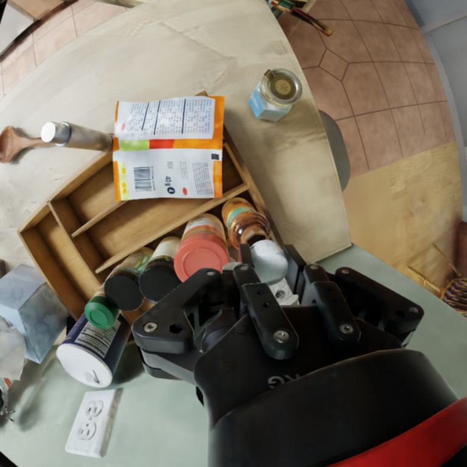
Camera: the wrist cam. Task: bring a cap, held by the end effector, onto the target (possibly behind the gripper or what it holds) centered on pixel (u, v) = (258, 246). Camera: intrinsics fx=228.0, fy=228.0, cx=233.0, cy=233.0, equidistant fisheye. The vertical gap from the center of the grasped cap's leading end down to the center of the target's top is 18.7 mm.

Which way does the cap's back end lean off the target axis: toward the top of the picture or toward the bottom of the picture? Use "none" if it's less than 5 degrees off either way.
none

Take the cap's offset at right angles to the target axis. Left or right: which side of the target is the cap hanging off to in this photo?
right

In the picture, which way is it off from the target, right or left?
right

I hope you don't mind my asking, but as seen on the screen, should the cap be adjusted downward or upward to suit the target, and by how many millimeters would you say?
Upward, 3.2 mm

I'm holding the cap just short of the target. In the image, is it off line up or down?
down
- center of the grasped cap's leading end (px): (264, 257)
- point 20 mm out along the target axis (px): (263, 254)
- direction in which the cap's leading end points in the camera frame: [-0.04, -0.28, 0.96]
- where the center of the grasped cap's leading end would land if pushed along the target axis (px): (259, 249)
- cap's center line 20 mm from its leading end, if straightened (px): (271, 268)
